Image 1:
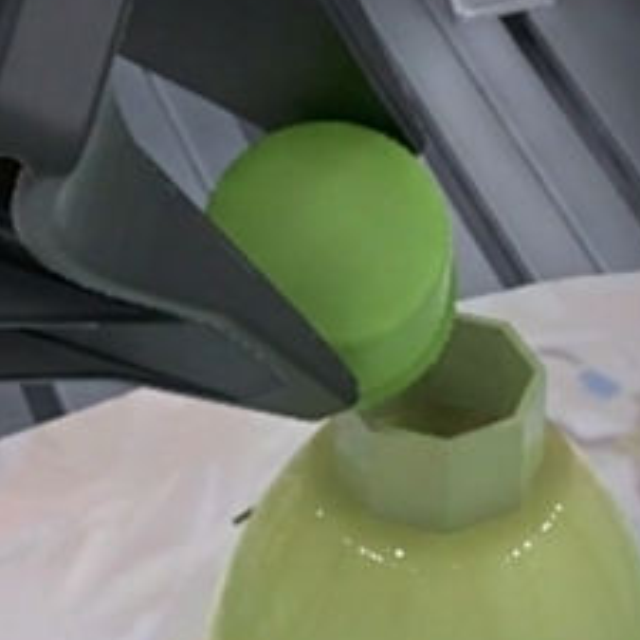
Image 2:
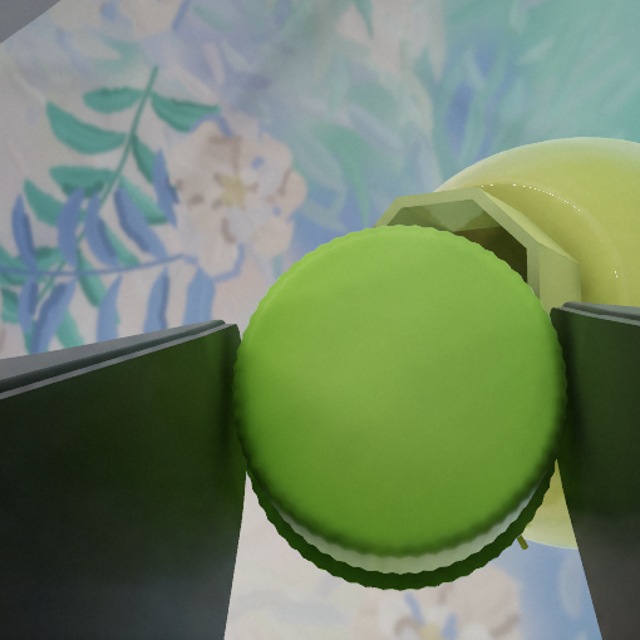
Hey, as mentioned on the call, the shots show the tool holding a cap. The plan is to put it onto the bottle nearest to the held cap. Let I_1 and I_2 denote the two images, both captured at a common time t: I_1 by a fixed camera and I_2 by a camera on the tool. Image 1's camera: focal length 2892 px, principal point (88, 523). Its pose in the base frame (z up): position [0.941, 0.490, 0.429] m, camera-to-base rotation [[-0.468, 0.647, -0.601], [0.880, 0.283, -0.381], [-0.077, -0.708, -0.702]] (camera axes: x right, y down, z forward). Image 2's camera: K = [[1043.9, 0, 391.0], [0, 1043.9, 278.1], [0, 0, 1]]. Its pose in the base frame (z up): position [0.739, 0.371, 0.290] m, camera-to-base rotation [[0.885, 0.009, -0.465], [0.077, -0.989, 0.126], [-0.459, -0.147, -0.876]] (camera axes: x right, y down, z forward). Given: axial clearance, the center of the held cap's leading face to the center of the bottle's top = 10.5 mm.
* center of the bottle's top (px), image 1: (439, 375)
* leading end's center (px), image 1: (324, 290)
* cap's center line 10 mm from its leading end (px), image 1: (324, 261)
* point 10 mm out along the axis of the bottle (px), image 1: (440, 315)
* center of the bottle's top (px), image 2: (437, 296)
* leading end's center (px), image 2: (400, 425)
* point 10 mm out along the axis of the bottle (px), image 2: (398, 284)
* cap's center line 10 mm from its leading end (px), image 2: (400, 404)
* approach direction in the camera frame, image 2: [0.46, 0.15, 0.88]
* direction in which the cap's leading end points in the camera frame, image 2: [0.01, 0.33, 0.94]
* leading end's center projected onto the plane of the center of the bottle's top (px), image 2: (442, 427)
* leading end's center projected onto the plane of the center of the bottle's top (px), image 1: (326, 353)

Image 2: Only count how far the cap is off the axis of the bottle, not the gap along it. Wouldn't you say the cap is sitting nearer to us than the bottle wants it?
Yes

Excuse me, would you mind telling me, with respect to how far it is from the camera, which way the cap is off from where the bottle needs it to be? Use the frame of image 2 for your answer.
Too near the camera

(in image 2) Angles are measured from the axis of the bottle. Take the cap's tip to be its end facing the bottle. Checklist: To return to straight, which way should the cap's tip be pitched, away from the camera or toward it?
The tip should be pitched 24.3° toward the camera.

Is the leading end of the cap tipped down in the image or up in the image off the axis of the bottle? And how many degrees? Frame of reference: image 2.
15.0 deg down

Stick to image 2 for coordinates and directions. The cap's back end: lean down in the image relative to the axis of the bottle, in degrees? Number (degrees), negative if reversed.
-15.0

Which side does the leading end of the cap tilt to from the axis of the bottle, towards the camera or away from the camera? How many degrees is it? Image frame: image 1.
28.3 deg away

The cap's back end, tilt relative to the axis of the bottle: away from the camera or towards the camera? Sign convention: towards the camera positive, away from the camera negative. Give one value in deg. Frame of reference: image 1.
28.3
